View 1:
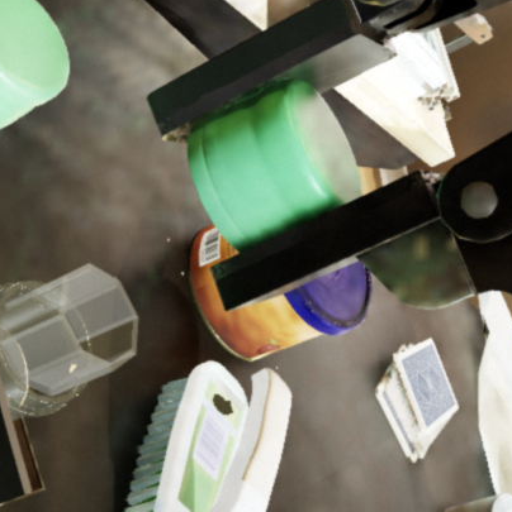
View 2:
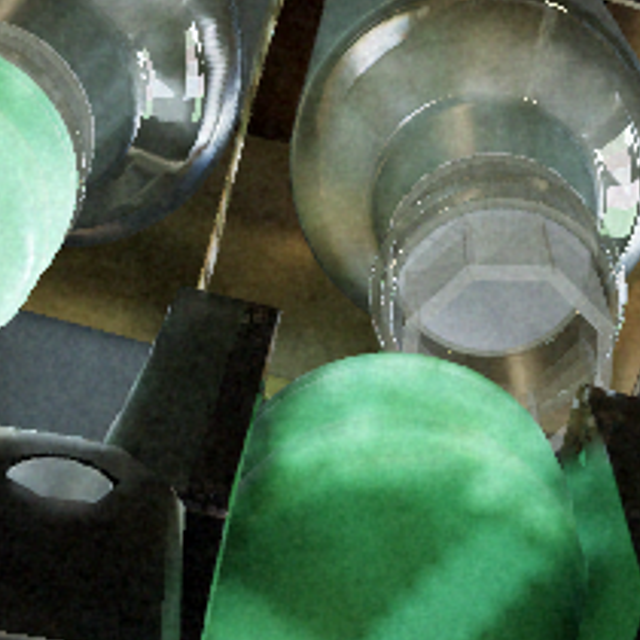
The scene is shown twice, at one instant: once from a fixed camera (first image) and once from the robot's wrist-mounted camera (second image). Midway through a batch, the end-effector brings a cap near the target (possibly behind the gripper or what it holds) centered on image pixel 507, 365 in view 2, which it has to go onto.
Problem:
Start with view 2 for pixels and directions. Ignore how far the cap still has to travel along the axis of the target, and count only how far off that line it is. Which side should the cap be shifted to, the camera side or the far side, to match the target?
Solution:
The far side, 3 mm.
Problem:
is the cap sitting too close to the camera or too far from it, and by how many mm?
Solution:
too close to the camera, 3 mm
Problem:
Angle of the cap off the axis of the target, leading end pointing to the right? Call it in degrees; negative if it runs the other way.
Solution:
-1
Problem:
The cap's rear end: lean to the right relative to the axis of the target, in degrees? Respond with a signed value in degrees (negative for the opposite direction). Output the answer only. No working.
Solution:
1
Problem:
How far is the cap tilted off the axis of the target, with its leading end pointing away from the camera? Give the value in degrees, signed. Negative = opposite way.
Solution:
4
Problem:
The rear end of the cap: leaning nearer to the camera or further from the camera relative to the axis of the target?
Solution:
Nearer
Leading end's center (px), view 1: x=231, y=190
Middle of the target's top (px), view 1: x=100, y=316
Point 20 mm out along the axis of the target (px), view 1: x=187, y=277
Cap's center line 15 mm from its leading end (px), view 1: x=309, y=153
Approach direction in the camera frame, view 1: [-0.85, 0.38, 0.37]
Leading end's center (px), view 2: x=392, y=517
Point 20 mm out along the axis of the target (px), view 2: x=521, y=458
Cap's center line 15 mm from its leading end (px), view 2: x=392, y=610
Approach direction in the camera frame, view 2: [-0.01, -0.40, 0.92]
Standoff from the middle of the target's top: 34 mm
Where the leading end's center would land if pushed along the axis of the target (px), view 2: x=395, y=344
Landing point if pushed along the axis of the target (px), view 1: x=80, y=262
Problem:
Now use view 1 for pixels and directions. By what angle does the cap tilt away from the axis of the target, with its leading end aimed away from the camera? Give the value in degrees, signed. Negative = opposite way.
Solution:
-4
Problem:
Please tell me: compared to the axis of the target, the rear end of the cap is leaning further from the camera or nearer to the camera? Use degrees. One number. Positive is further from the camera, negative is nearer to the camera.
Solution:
4
